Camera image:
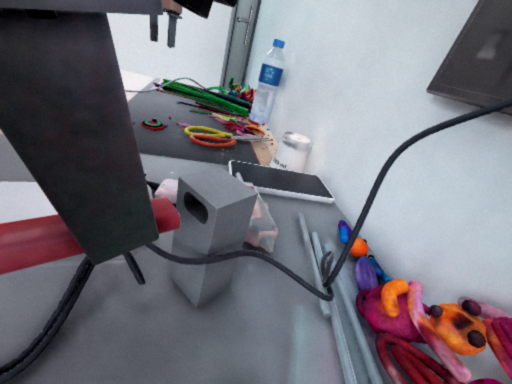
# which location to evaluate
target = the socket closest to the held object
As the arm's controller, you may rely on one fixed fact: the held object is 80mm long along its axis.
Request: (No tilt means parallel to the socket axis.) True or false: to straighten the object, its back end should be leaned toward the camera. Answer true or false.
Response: true
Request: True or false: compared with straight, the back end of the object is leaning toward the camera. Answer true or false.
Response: false
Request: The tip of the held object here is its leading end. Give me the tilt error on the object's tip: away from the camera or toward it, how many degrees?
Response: Toward the camera, 6°
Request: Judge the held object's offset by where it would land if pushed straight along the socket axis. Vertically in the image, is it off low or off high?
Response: High
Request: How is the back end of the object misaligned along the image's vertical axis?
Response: Tilted up
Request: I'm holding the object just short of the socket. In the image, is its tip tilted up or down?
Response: Down
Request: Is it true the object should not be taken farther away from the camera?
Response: No
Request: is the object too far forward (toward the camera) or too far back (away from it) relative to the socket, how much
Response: too far forward, 5.2 mm
